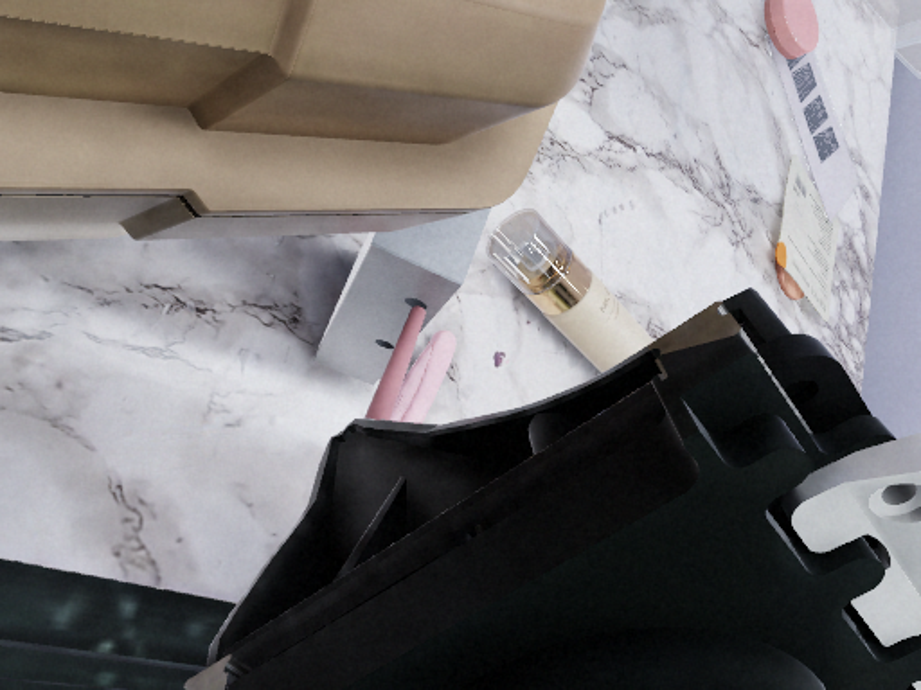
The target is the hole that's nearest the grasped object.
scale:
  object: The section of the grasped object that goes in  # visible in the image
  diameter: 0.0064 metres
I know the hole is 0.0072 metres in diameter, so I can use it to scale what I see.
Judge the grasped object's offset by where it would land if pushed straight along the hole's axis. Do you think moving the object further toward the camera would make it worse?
Yes
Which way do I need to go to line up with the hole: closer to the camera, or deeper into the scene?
Deeper into the scene.
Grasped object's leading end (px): (418,310)
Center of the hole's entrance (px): (415,303)
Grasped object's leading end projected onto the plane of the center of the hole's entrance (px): (422,302)
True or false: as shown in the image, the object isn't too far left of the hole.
True
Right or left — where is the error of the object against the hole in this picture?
Right
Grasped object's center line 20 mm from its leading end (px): (401,355)
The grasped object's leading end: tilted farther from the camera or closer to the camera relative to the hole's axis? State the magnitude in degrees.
25° farther
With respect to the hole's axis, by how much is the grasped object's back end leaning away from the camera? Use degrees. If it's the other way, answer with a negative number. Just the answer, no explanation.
-25
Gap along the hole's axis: 3.0 mm
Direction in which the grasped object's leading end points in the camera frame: [0.21, -0.67, 0.72]
